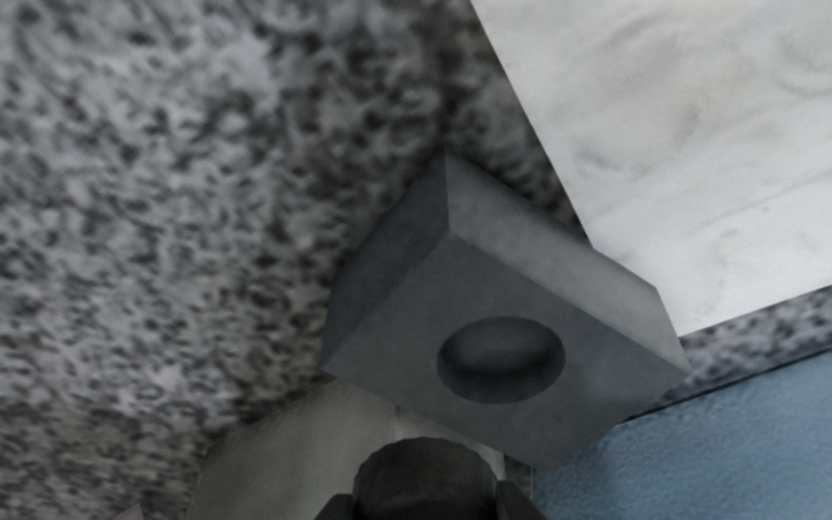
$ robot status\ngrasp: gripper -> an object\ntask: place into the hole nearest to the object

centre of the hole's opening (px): (500, 362)
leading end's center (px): (425, 487)
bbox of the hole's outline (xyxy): [435, 315, 565, 404]
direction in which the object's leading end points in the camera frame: [0.01, -0.48, 0.88]

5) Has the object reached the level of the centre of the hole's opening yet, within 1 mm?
no
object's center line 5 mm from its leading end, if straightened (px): (425, 513)
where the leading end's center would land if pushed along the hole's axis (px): (424, 362)

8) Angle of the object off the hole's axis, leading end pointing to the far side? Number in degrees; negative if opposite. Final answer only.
10

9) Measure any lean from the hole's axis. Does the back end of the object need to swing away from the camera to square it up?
Yes

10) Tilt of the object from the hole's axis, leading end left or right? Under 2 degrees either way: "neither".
neither

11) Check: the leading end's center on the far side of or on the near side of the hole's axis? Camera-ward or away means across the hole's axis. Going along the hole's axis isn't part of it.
near side

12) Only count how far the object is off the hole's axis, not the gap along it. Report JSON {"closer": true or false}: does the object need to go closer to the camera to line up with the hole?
{"closer": false}
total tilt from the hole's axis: 10 degrees
